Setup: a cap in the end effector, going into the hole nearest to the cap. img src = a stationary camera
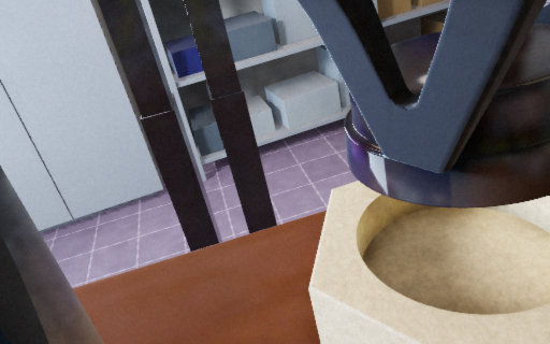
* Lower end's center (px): (464, 141)
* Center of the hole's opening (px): (464, 229)
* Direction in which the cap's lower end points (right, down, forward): [0.23, 0.86, 0.45]
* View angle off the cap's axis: 63.3 deg
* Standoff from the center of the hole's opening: 29.9 mm
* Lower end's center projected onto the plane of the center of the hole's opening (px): (463, 229)
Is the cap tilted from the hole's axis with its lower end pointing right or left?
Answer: Right
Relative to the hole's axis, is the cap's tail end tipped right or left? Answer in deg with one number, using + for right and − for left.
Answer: -2.8
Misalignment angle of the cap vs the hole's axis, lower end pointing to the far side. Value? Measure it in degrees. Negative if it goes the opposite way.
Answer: -1.9
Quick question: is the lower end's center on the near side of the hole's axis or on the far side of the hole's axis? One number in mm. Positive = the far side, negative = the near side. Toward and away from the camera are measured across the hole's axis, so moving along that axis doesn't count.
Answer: 0.1
